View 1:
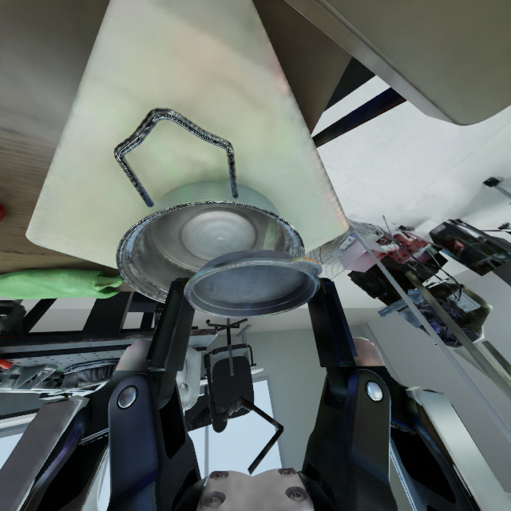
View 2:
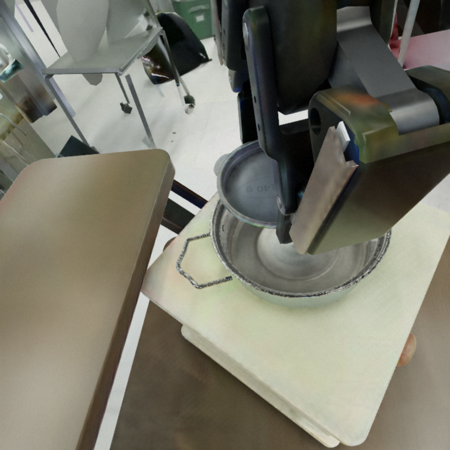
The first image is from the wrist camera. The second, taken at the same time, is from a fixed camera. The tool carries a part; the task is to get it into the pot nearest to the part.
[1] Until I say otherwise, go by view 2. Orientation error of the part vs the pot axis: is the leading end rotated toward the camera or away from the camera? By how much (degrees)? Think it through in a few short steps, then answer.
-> If it were straight, the part would be seen about 44° from end-on
It's seen about 40° from end-on
Its tail end leans 44 - 40 = 4° toward the camera, so its leading end points away from the camera
Answer: 4 degrees away

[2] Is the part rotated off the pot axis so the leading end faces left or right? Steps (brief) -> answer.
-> Leading end at (275, 186)
10 mm back along its center line: (275, 174)
If it were straight, that would be at (274, 173)
The difference has a component of 0.9 px right
At about 1.83 px/mm, that's 0.9 / 1.83 = 0.5 mm
Its tail end leans asin(0.5 / 10) = 3° that way, so its leading end points left
Answer: left

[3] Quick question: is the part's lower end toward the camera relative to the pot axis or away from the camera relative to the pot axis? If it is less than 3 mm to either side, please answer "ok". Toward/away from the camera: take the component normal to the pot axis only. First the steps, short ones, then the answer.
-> View 2: leading end at (275, 186), pot at (294, 215)
View 1: leading end at (252, 282), pot at (222, 275)
Let g be the gap along the axis, d the offset away from view 2's camera, and s the offset to the right in view 2
s ≈ -10.0 mm
In view 2 it looks 17.3 mm out along the axis: 0.62 g + 0.78 d + 0.03 s = 17.3
In view 1 it looks 15.9 mm across the axis (right is positive): 0.98 d - 0.2 s = 15.9
Solving: g = 10.5 mm, d = 14.2 mm
Answer: away

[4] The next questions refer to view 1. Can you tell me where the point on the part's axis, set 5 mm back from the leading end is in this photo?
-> (253, 291)

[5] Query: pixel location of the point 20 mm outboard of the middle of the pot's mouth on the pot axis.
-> (223, 307)

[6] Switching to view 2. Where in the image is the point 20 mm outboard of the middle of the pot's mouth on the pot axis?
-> (294, 192)

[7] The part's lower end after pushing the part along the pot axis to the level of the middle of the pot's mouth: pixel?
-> (276, 198)

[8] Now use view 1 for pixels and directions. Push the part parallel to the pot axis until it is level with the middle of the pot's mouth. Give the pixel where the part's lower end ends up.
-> (249, 266)

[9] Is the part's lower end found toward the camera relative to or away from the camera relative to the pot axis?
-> toward
